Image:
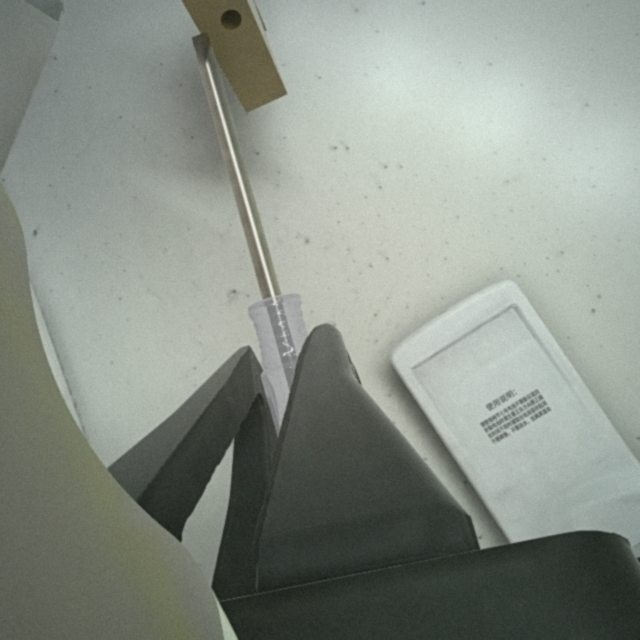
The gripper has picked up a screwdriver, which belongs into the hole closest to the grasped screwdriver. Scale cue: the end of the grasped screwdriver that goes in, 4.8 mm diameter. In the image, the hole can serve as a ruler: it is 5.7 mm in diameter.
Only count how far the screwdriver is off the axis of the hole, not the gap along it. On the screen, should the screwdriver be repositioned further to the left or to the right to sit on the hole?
It should be repositioned further to the right.

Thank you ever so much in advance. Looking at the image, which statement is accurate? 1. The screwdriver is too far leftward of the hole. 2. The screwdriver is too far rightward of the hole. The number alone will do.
1

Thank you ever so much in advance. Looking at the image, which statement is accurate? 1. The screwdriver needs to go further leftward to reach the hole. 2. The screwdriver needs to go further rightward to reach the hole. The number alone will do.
2

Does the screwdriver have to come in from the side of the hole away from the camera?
No

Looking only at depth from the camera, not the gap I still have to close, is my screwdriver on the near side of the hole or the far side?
It's on the near side.

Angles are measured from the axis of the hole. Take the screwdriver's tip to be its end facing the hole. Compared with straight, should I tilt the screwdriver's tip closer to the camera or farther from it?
Farther from the camera.

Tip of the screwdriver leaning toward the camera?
Yes

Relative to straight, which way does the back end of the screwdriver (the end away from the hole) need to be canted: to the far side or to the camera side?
Camera side
